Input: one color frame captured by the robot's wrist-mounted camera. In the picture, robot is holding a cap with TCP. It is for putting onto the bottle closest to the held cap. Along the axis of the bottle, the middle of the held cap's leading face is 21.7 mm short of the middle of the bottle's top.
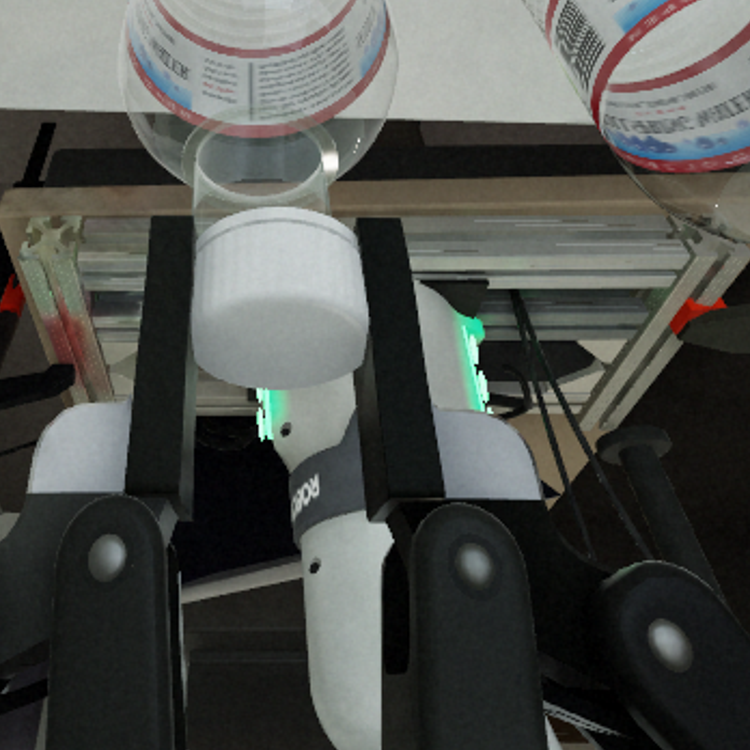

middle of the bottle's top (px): (259, 168)
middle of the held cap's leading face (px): (276, 264)
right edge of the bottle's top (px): (338, 165)
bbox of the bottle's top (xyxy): [181, 109, 338, 217]
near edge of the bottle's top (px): (257, 108)
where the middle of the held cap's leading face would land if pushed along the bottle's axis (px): (272, 167)
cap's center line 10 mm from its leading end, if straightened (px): (279, 319)
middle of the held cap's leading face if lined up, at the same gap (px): (261, 264)
